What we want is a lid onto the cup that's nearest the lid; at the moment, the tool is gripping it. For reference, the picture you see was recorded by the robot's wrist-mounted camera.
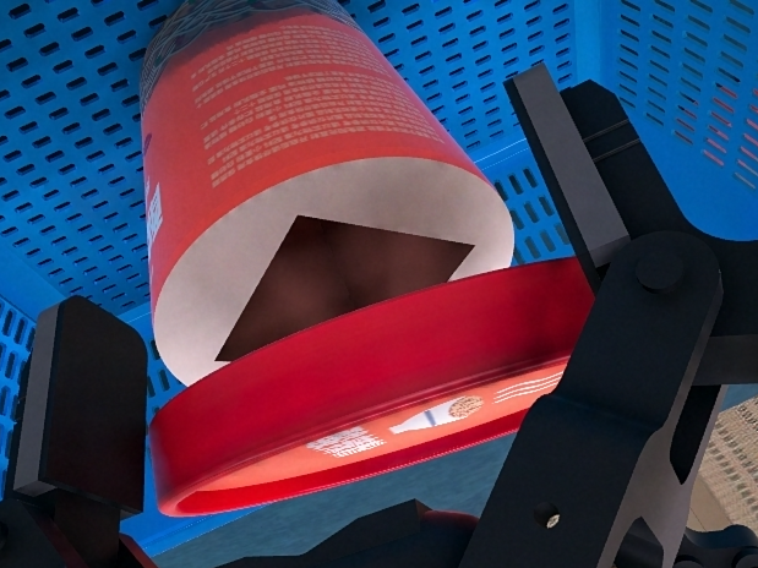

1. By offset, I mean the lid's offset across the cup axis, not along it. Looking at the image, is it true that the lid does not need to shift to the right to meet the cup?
Yes
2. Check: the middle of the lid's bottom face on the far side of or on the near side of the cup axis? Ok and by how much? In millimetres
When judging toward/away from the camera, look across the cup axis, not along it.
Near side, 30.5 mm
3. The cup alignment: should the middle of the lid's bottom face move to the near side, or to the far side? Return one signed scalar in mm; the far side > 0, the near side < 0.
30.5
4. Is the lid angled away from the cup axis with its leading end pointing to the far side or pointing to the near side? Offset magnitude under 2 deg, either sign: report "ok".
Near side
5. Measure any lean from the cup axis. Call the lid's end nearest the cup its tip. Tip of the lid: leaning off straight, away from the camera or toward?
Toward
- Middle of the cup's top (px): (345, 303)
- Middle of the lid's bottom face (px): (415, 367)
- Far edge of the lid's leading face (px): (429, 401)
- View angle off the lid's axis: 79.2 deg
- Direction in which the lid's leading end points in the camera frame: [-0.28, -0.91, 0.30]
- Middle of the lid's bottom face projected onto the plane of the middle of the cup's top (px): (352, 226)
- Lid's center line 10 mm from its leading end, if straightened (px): (431, 404)
